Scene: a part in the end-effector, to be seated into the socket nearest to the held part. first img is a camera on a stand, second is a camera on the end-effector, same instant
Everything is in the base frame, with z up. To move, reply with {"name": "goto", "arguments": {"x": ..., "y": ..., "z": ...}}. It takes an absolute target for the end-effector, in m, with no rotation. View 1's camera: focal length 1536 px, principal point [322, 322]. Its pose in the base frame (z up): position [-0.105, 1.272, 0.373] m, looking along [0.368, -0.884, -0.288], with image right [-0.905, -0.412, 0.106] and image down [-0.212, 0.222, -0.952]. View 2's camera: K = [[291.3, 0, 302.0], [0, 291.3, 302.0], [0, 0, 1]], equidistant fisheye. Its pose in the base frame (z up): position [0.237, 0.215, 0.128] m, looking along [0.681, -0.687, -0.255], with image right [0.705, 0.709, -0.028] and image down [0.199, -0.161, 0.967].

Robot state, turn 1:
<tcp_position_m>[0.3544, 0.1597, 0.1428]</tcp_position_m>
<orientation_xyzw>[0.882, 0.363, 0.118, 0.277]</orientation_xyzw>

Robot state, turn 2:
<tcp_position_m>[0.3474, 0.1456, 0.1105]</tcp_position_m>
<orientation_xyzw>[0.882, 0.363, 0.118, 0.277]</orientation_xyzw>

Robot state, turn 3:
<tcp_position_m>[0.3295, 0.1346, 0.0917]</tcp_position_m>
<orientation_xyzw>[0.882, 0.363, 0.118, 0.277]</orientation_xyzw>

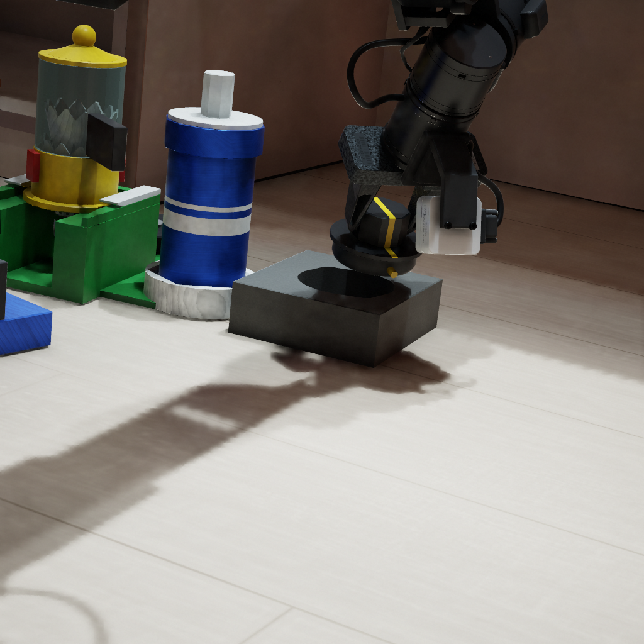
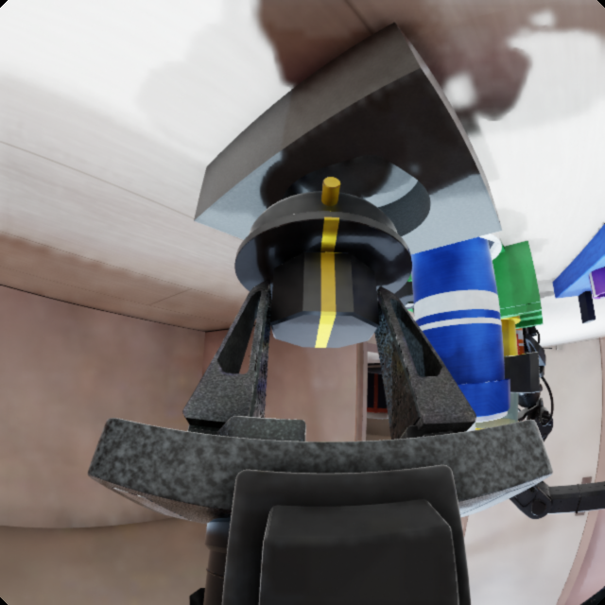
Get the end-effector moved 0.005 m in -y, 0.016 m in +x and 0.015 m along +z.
{"name": "goto", "arguments": {"x": 0.3455, "y": 0.1296, "z": 0.1067}}
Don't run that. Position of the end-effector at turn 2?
[0.3474, 0.1456, 0.1105]
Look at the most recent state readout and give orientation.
[0.882, 0.363, 0.118, 0.277]
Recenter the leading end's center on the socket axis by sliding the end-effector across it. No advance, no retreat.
{"name": "goto", "arguments": {"x": 0.3476, "y": 0.1420, "z": 0.0917}}
